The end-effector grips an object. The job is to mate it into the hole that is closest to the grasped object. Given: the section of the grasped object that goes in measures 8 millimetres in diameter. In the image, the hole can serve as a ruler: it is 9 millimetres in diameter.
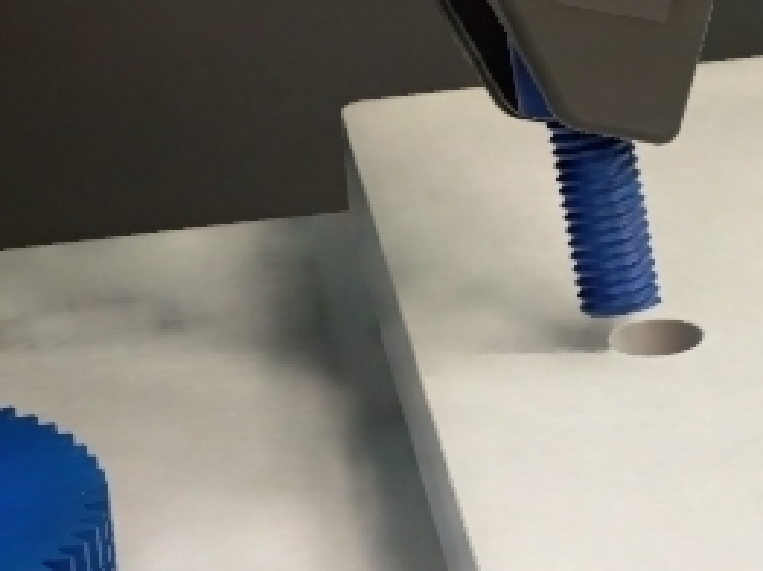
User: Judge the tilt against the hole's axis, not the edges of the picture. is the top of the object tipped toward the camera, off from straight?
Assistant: no

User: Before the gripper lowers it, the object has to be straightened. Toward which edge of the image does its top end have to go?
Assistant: Right

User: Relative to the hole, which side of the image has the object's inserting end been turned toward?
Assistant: Right

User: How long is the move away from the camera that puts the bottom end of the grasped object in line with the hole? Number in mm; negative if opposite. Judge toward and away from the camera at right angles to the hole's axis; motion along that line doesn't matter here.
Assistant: 1

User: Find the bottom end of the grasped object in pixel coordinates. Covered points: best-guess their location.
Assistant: [621, 307]

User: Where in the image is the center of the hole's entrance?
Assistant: [655, 337]

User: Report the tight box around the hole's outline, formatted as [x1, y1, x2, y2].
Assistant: [609, 319, 702, 355]

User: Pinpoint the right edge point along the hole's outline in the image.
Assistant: [702, 333]

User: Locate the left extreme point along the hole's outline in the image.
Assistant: [608, 340]

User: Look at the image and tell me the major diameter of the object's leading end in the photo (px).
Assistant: 83 px

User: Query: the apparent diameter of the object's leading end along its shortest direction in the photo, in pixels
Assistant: 17 px

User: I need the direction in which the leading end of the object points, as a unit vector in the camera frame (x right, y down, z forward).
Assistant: [0.16, 0.95, 0.26]

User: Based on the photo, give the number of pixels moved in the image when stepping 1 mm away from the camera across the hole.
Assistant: 4.0

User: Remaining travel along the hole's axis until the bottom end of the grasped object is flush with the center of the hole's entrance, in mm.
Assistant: 4 mm

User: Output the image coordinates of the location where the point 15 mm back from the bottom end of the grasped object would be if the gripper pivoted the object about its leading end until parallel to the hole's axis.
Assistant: [610, 161]

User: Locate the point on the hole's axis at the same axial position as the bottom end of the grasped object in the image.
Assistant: [653, 300]

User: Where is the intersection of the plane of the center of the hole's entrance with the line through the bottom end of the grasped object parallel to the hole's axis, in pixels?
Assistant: [623, 343]
